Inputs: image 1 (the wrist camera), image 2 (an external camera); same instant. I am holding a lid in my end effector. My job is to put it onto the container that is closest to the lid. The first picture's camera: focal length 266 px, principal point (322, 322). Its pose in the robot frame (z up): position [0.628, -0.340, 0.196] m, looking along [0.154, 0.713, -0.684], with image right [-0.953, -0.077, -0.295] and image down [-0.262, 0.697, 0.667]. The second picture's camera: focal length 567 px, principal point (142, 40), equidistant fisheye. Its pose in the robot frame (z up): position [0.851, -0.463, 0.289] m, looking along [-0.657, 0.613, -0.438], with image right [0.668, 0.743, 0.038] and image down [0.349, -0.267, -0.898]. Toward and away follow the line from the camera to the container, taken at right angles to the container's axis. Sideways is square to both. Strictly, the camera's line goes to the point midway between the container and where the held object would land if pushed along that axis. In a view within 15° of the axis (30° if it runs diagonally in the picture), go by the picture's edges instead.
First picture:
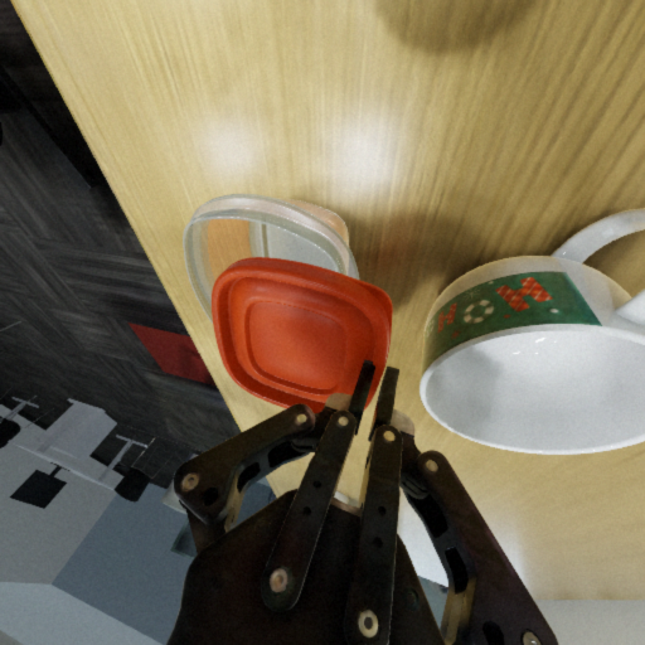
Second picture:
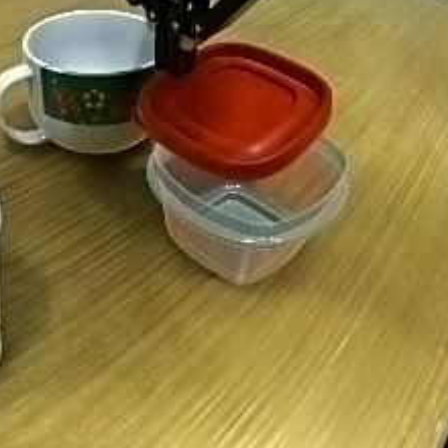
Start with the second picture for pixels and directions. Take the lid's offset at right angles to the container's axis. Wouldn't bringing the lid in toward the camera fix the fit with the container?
Yes

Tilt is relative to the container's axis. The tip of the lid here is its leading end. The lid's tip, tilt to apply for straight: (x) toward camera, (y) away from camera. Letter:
x

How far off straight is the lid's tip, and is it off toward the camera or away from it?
8.4°, away from the camera

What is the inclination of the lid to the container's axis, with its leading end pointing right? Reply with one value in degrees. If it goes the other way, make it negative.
4.2

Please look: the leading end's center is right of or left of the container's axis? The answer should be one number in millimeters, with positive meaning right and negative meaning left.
-18
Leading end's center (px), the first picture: (301, 342)
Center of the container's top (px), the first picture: (263, 302)
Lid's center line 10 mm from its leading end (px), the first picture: (295, 352)
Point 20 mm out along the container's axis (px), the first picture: (248, 322)
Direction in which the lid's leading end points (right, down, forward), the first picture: [0.30, -0.54, 0.79]
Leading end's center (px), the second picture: (233, 109)
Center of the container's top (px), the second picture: (253, 155)
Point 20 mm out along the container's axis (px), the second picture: (258, 129)
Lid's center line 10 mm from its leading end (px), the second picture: (233, 98)
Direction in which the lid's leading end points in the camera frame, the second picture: [0.07, 0.84, 0.55]
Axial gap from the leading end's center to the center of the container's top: 12 mm
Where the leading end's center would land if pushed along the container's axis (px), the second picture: (230, 124)
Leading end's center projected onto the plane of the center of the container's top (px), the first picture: (307, 330)

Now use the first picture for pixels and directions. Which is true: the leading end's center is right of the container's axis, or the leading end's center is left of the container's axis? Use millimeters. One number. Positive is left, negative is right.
-35

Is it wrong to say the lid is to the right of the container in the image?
No

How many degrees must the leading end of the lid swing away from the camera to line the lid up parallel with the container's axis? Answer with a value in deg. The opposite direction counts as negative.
-8.1

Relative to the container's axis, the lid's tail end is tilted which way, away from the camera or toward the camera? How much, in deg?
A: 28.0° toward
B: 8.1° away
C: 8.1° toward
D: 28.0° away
C
